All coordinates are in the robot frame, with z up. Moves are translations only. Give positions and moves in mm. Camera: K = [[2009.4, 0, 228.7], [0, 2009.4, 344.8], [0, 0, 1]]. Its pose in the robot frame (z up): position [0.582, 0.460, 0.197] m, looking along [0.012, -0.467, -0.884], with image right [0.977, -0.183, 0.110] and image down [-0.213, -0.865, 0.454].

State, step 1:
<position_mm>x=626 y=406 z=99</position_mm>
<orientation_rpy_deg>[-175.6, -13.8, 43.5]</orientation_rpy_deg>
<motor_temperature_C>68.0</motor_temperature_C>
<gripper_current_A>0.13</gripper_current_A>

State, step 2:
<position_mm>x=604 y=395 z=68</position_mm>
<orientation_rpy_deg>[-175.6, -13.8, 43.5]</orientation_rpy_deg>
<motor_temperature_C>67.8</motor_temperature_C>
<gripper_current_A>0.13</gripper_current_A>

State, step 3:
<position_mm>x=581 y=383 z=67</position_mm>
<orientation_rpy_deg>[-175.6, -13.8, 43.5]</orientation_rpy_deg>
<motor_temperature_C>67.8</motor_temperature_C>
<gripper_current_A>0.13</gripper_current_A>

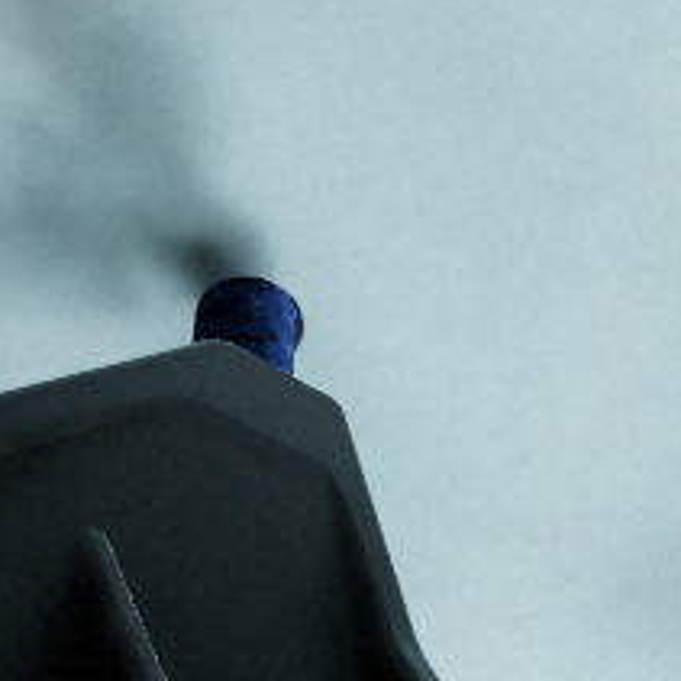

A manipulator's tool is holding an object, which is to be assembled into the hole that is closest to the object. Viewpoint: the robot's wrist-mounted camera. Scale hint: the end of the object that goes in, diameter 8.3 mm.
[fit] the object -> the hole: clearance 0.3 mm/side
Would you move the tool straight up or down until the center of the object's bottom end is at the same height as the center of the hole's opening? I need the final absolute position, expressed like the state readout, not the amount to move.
x=581 y=383 z=63
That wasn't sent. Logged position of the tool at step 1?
x=626 y=406 z=99
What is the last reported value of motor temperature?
67.8 C
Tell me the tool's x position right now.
581 mm
